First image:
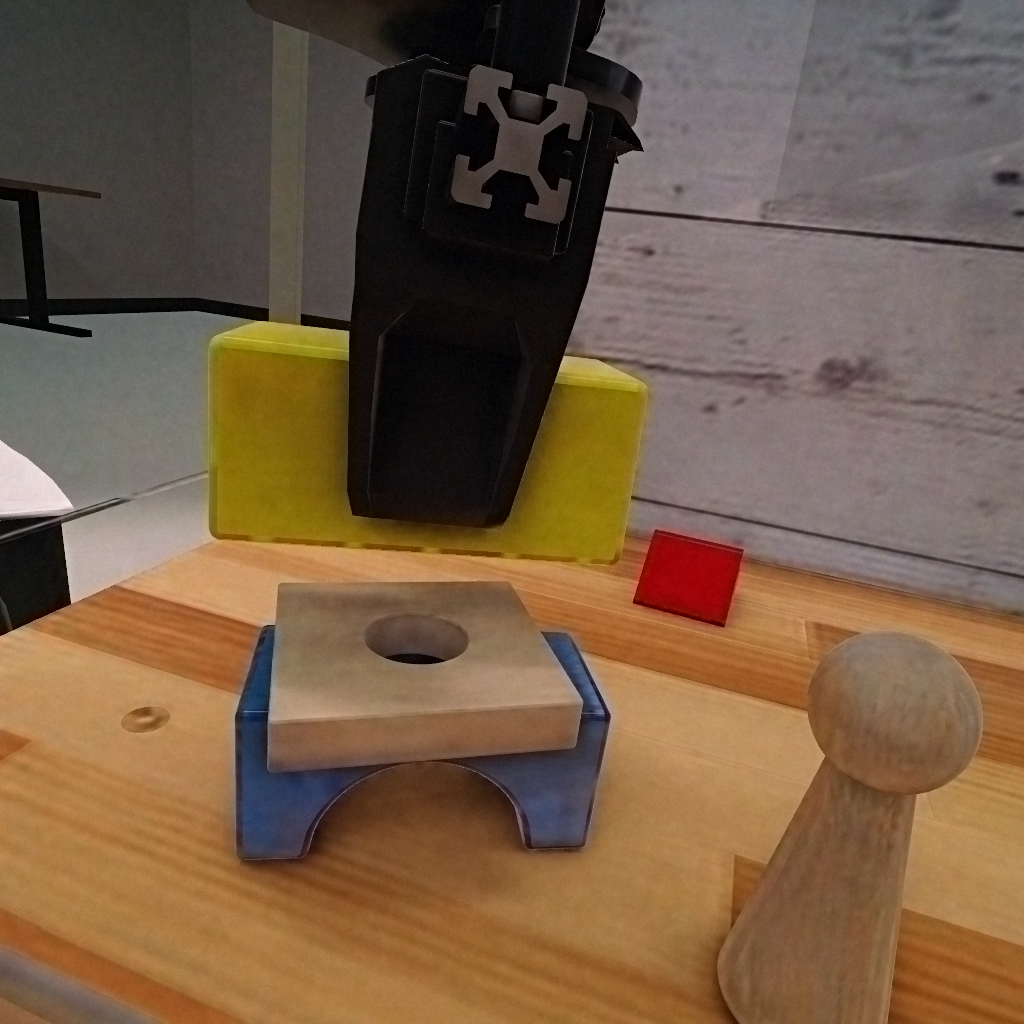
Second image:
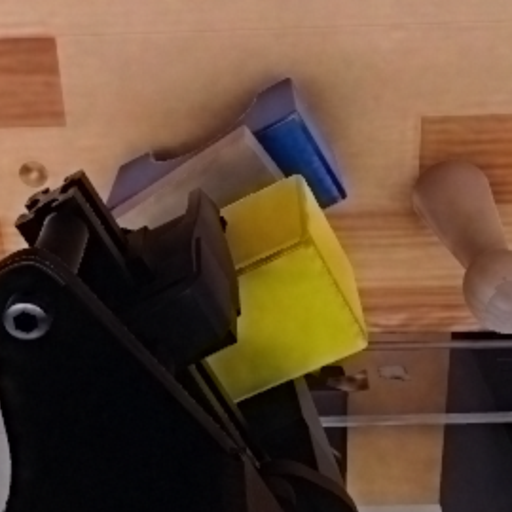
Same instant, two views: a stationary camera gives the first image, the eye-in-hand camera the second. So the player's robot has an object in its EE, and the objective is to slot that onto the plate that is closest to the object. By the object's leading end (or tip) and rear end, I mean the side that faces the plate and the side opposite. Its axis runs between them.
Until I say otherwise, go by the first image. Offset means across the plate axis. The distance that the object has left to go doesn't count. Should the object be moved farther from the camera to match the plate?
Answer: No

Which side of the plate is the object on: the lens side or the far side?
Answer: the far side

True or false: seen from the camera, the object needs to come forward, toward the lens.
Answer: True

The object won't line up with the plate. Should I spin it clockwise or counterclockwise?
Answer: Spin it 8° counterclockwise.

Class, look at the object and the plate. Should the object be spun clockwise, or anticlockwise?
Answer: anticlockwise
